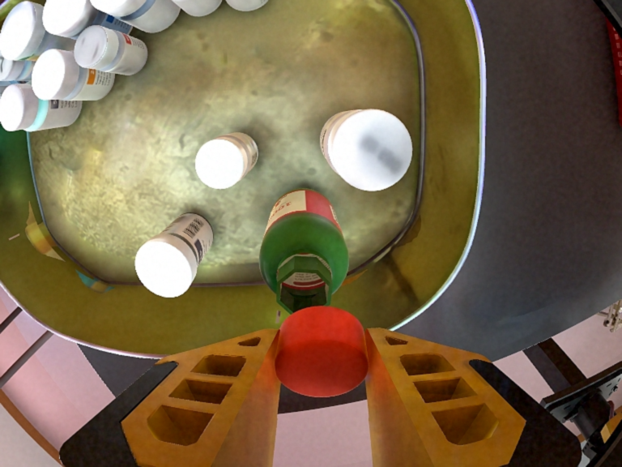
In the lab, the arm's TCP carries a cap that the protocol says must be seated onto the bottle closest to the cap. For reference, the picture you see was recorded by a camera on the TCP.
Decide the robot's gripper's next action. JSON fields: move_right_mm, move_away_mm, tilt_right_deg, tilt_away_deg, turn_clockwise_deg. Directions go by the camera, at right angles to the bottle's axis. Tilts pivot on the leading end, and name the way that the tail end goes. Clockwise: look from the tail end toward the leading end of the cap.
{"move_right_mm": -5.2, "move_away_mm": -3.2, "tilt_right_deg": 4, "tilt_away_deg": -5, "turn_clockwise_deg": 0}
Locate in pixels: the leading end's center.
(321, 337)
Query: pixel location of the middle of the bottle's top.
(303, 293)
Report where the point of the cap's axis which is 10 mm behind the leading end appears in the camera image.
(321, 361)
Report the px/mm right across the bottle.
2.7
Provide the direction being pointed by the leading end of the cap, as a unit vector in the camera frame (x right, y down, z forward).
[0.03, -0.44, 0.90]
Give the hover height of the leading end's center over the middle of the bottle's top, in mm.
21.8 mm
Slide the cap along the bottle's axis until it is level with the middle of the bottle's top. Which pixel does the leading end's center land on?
(318, 300)
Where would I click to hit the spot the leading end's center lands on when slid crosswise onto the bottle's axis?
(304, 330)
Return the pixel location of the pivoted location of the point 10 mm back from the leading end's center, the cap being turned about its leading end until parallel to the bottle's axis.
(323, 358)
